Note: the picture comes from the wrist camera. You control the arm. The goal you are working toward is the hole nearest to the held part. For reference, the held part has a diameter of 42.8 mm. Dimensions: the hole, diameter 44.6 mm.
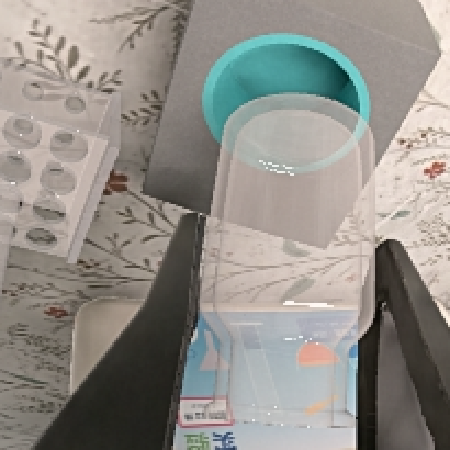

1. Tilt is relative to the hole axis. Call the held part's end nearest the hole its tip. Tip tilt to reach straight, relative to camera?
23° away from the camera.

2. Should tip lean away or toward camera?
away
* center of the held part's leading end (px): (299, 129)
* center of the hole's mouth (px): (285, 109)
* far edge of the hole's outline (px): (280, 166)
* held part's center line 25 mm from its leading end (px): (293, 209)
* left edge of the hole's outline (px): (211, 102)
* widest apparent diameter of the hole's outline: 148 px
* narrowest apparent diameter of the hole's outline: 122 px
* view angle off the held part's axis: 59 deg
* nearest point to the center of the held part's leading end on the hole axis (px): (283, 125)
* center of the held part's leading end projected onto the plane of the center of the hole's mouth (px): (300, 113)
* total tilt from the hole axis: 23 deg
